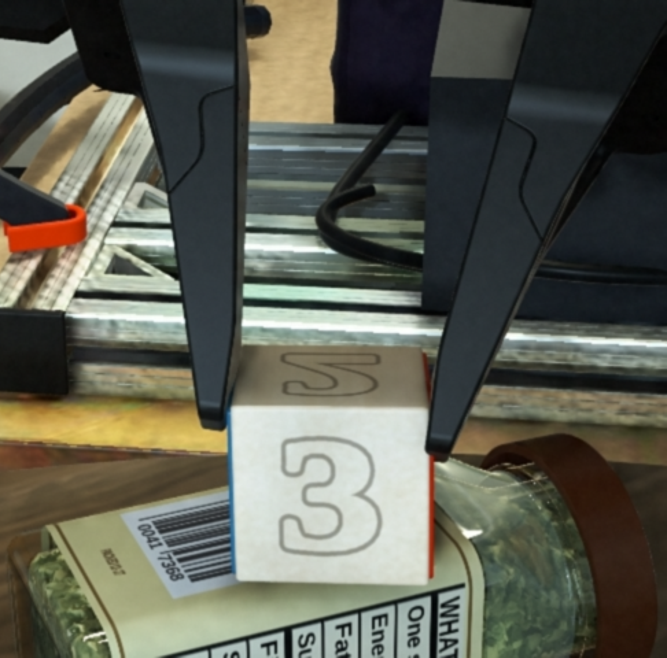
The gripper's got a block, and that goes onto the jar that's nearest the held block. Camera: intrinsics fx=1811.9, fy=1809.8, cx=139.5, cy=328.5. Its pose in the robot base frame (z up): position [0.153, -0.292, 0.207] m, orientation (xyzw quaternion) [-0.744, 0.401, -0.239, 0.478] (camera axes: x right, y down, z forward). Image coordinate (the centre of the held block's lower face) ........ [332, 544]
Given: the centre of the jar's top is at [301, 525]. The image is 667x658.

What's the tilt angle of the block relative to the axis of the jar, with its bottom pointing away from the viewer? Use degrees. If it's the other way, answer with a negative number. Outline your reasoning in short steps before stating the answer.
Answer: Bottom at [332, 544]
20 mm back along its center line: [332, 430]
If it were straight, that would be at [334, 437]
The difference has a component of 7.3 px away from the viewer
At about 3.02 px/mm, that's 7.3 / 3.02 = 2.4 mm
Its top leans asin(2.4 / 20) = 7° that way, so its bottom points toward the viewer
Answer: -7

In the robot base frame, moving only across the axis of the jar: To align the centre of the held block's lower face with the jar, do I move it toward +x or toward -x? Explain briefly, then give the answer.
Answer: Move to the right ≈ -5.1 mm, along [0.48, -0.88, 0.00]
Move away from the viewer ≈ 12.5 mm, along [0.88, 0.48, 0.00]
x: -5.1 × 0.48 + 12.5 × 0.88 = 8.6 mm
Answer: +x

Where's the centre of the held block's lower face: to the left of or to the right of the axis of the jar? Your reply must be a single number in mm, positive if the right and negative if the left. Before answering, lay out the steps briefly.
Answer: Bottom at [332, 544], jar at [301, 525]
Gap along the axis ≈ 4.1 mm
Pushed straight on, it lands at [331, 566]
Its miss has a component of 30.7 px to the right
Scale that way ≈ 6.01 px/mm
Offset = 30.7 / 6.01 = 5.1 mm
Answer: 5.1

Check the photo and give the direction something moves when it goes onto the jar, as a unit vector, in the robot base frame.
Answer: [0.00, 0.00, -1.00]

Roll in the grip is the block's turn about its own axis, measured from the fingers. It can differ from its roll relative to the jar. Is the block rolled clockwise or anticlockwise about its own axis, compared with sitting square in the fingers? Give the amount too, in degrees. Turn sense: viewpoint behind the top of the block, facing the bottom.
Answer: Anticlockwise, 4°

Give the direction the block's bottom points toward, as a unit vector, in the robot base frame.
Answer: [-0.10, -0.07, -0.99]

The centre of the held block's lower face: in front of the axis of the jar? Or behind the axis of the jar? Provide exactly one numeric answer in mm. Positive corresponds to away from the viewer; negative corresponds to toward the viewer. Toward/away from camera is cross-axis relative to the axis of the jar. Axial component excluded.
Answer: -12.5

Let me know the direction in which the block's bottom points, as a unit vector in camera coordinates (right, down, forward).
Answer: [0.03, 0.95, 0.32]

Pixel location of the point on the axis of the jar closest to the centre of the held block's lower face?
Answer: [301, 504]
